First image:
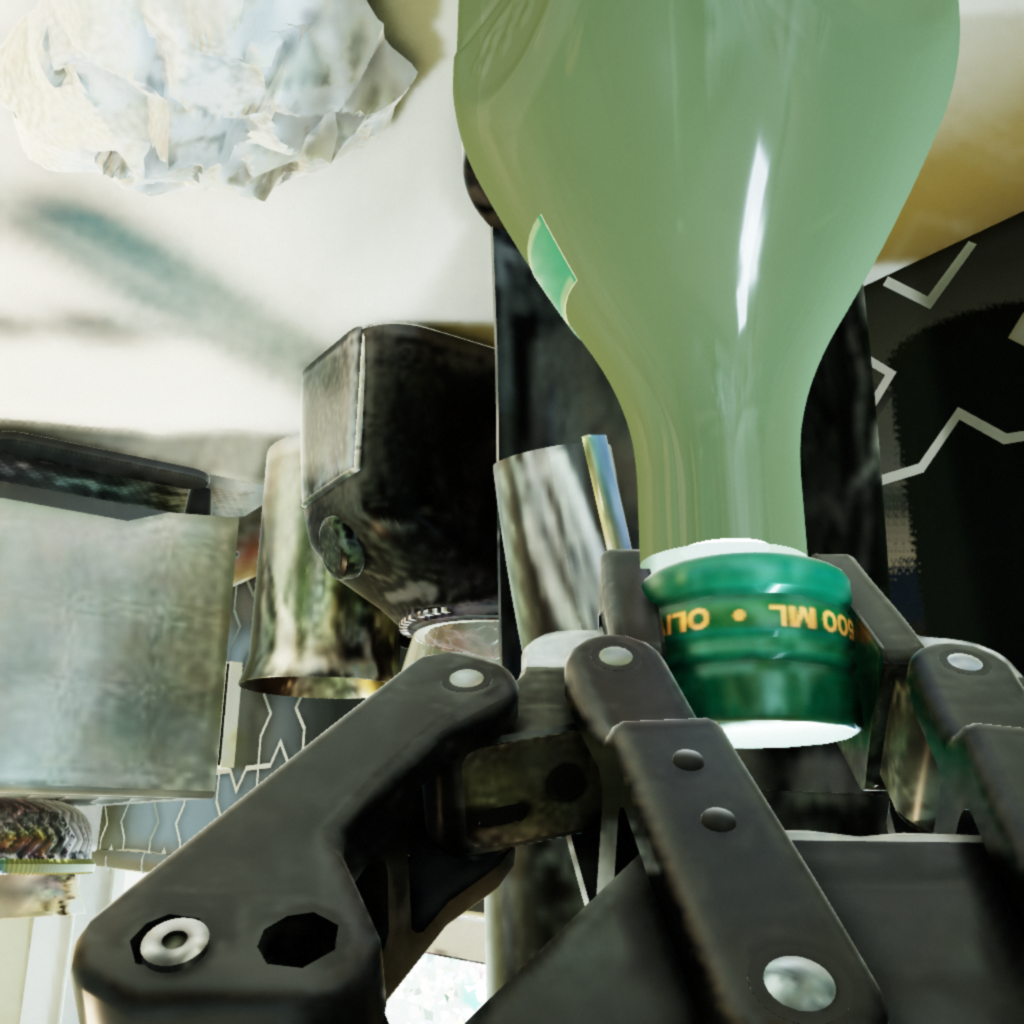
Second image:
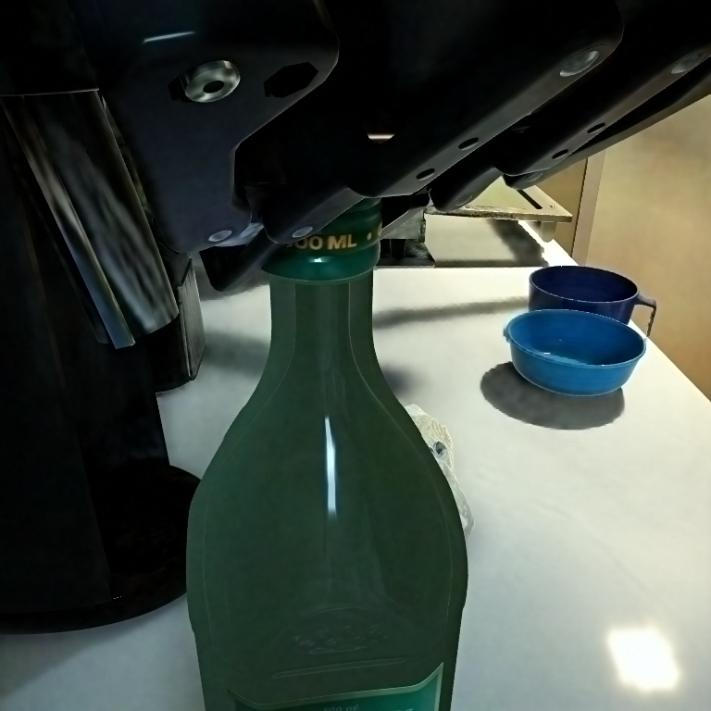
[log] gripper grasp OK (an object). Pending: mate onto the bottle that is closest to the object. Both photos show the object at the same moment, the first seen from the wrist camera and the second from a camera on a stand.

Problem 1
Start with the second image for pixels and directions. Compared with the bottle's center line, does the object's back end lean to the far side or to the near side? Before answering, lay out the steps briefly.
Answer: If it were straight, the object would be seen about 71° from end-on
It's seen about 69° from end-on
Its back end leans 71 - 69 = 2° to the near side, so its leading end points to the far side
Answer: Near side

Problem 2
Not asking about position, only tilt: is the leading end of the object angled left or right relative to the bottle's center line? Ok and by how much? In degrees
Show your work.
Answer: Leading end at (313, 258)
10 mm back along its center line: (314, 217)
If it were straight, that would be at (312, 216)
The difference has a component of 1.8 px right
At about 4.35 px/mm, that's 1.8 / 4.35 = 0.4 mm
Its back end leans asin(0.4 / 10) = 2° that way, so its leading end points left
Answer: 2° left

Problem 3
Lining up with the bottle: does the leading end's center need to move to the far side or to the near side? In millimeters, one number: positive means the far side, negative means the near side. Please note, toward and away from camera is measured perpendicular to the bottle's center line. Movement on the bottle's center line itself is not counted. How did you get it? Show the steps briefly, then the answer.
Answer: The second image: leading end at (313, 258), bottle at (321, 266)
The first image: leading end at (742, 581), bottle at (722, 564)
Let g be the gap along the axis, d the offset away from the second image's camera, and s the offset to the right in the second image
s ≈ -1.9 mm
In the second image it looks 2.0 mm out along the axis: 0.94 g + 0.33 d = 2.0
In the first image it looks 2.7 mm across the axis (right is positive): -0.73 d - 0.68 s = 2.7
Solving: g = 2.8 mm, d = -1.9 mm
Answer: +1.9

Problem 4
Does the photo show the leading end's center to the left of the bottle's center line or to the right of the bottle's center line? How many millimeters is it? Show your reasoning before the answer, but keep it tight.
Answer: Leading end at (313, 258), bottle at (321, 266)
Gap along the axis ≈ 2.8 mm
Pushed straight on, it lands at (313, 269)
Its miss has a component of 7.7 px left
Scale that way ≈ 4.16 px/mm
Offset = 7.7 / 4.16 = 1.9 mm
Answer: 1.9 mm left
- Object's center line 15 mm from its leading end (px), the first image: (747, 679)
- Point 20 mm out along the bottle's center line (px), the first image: (730, 695)
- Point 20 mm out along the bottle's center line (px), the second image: (320, 183)
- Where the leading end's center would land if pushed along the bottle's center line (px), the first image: (740, 563)

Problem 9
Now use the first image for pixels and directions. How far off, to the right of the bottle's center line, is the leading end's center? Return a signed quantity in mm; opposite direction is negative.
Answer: +2.7

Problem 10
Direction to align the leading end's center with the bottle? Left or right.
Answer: Left
